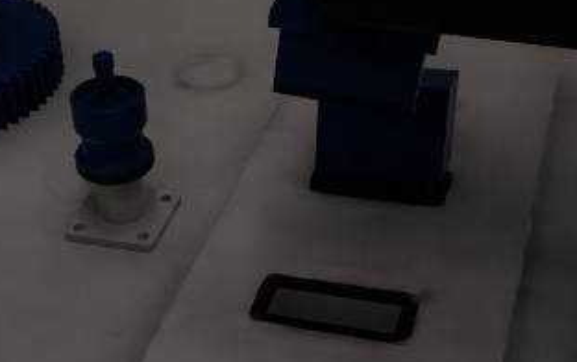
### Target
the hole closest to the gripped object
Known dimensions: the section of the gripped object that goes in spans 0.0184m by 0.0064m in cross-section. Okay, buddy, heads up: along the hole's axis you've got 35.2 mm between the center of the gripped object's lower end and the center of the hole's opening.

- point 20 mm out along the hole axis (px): (335, 198)
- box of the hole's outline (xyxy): [264, 283, 403, 334]

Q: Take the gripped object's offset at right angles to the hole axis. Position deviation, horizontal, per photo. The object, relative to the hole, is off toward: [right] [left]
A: Right

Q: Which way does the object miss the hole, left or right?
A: right
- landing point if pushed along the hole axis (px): (340, 297)
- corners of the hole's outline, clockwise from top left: (277, 283), (403, 302), (394, 334), (264, 313)
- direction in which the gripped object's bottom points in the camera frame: [-0.01, 0.78, 0.63]

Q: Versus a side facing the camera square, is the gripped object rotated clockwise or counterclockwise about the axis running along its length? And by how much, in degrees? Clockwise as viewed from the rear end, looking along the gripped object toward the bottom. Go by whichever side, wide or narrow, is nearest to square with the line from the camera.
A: 6° clockwise

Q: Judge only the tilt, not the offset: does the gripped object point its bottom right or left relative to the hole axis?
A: left

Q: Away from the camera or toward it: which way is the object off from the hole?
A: away

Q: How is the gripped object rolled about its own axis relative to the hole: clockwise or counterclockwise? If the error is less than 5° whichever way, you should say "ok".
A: ok

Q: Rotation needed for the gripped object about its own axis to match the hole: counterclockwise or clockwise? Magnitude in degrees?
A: 2° clockwise
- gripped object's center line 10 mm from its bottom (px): (356, 24)
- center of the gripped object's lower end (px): (345, 93)
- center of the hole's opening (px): (333, 307)
